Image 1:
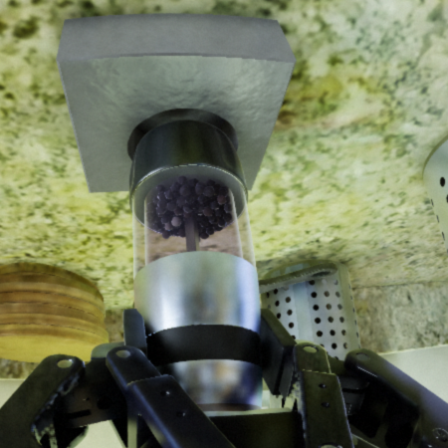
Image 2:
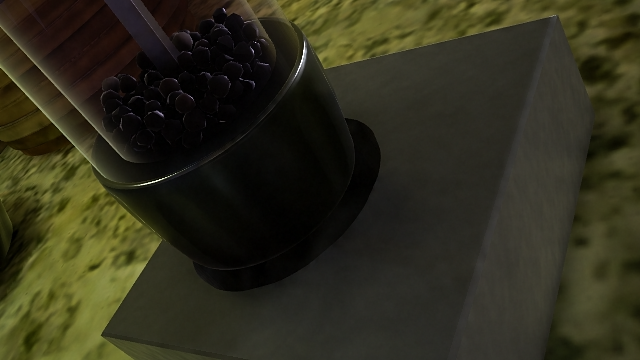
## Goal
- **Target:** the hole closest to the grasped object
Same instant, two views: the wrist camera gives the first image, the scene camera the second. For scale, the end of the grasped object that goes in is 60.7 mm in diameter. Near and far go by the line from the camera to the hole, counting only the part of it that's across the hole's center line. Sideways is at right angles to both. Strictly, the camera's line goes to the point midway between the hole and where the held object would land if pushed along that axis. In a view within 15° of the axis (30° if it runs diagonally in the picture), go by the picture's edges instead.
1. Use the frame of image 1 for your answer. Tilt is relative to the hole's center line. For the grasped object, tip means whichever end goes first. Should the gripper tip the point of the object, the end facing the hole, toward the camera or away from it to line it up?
Toward the camera
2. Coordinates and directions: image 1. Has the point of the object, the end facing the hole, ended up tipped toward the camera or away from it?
Away from it
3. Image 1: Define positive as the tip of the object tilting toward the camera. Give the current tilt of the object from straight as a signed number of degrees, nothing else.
-5
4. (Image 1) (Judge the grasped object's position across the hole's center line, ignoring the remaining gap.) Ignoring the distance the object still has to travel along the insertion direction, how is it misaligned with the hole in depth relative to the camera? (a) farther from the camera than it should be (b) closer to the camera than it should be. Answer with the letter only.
a
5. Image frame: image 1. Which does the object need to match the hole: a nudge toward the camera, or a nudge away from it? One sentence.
It needs a nudge toward the camera.
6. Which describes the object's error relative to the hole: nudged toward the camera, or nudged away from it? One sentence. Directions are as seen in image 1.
It's nudged away from the camera.
